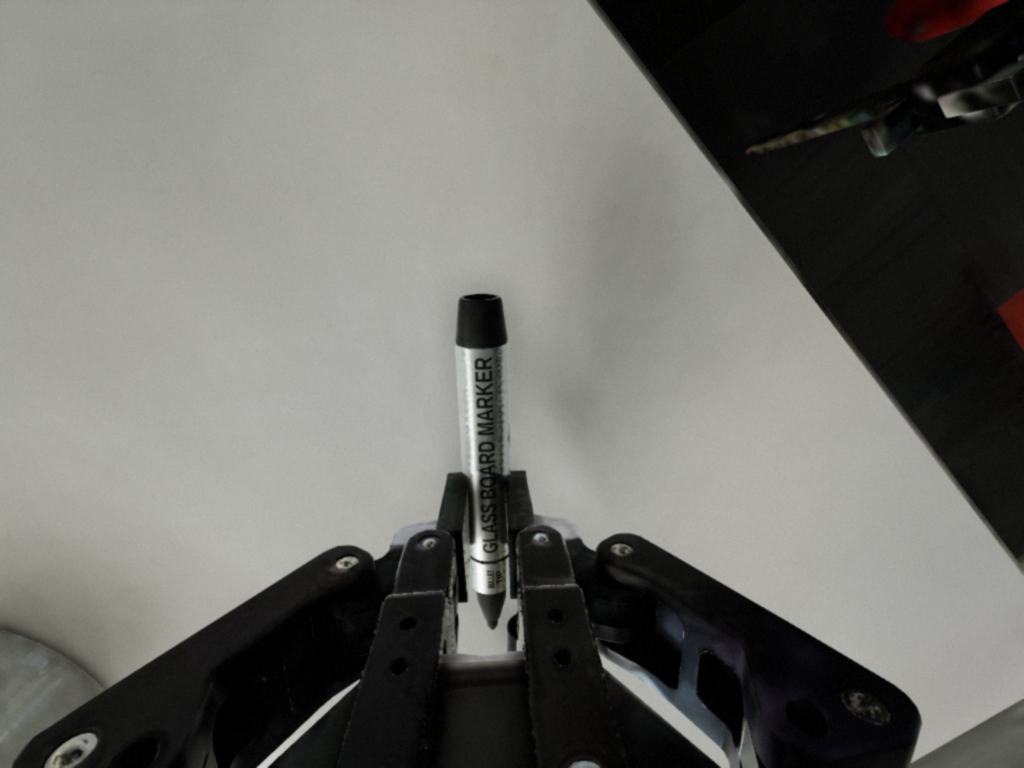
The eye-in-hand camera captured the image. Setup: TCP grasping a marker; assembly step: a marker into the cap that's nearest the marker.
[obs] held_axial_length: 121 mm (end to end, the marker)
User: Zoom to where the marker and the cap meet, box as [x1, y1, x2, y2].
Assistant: [320, 488, 600, 768]
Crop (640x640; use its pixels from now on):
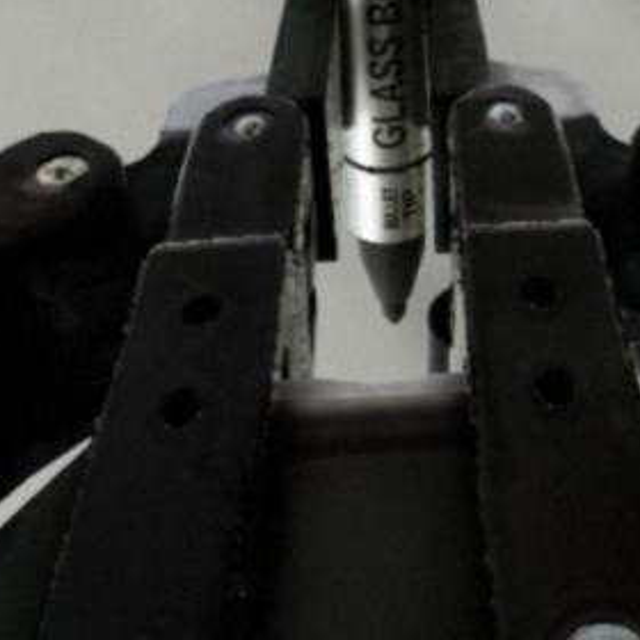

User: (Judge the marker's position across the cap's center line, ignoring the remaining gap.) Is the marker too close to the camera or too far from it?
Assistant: Too close

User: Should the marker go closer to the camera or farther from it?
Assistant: Farther

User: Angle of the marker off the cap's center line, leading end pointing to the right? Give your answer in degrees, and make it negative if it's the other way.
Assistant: -1

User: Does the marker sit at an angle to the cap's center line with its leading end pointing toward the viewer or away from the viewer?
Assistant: Away

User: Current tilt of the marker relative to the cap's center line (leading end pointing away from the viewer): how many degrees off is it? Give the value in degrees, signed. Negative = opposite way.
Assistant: 3

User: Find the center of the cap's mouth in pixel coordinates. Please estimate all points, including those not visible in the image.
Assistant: [470, 315]

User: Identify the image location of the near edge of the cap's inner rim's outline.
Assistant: [472, 346]

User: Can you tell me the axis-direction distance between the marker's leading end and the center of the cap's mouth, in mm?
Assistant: 17.7 mm

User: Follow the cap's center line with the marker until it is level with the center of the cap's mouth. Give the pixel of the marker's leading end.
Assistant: [398, 407]
